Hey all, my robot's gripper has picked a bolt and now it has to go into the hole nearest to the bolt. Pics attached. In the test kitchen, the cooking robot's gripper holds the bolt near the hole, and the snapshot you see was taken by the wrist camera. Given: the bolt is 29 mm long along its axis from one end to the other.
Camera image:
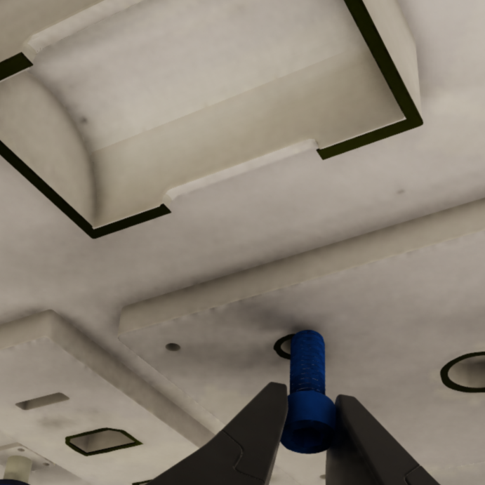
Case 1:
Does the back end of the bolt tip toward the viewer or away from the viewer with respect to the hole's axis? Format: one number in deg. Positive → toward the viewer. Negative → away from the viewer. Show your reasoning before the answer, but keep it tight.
Leading end at (307,341)
20 mm back along its center line: (307,406)
If it were straight, that would be at (306,415)
The difference has a component of 7.7 px toward the viewer
At about 2.06 px/mm, that's 7.7 / 2.06 = 3.7 mm
Its back end leans asin(3.7 / 20) = 11° that way, so its leading end points away from the viewer
=> 11
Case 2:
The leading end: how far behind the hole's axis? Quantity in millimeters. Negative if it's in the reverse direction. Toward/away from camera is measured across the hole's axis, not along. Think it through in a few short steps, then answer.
Leading end at (307,341), hole at (298,347)
Gap along the axis ≈ 3.5 mm
Pushed straight in, it lands at (307,329)
Its miss has a component of 18.3 px toward the viewer
Scale that way ≈ 2.18 px/mm
Offset = 18.3 / 2.18 = 8.4 mm
=> -8.4
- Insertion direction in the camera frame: [0.02, -0.85, 0.53]
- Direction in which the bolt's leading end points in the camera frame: [0.02, -0.73, 0.68]
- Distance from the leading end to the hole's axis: 8.7 mm
